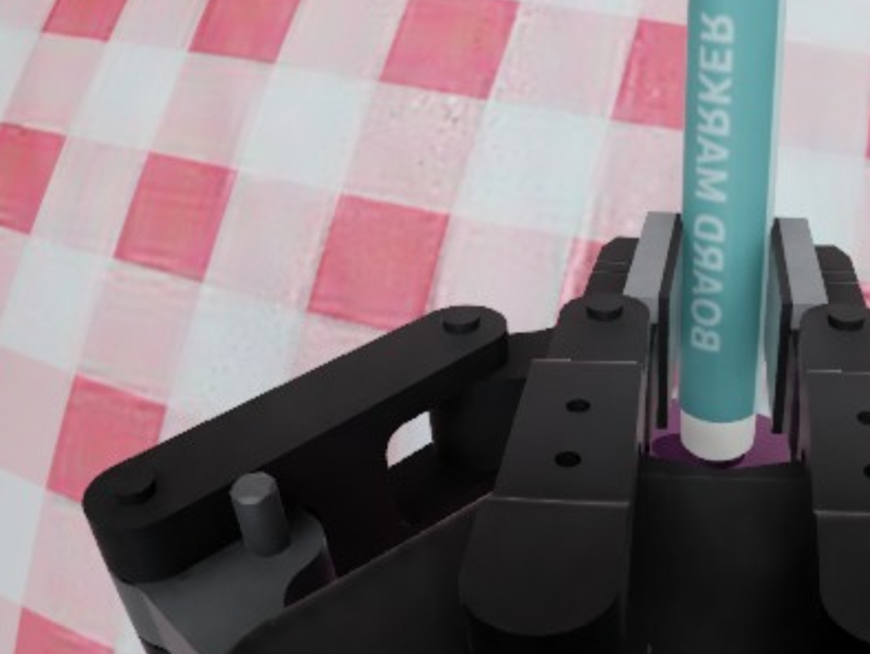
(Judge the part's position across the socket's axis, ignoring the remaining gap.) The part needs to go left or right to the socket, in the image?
Left
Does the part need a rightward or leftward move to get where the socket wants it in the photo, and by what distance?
Leftward, 3.5 mm
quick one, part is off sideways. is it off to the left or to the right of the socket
to the right
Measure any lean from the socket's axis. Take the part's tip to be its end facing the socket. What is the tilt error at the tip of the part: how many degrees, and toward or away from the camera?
14° away from the camera
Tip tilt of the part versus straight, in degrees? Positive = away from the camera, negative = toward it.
+14°
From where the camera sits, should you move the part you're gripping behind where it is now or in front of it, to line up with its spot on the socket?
Behind
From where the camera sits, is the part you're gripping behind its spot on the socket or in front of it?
In front
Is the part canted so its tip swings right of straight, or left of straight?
Right
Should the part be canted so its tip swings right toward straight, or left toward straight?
Left
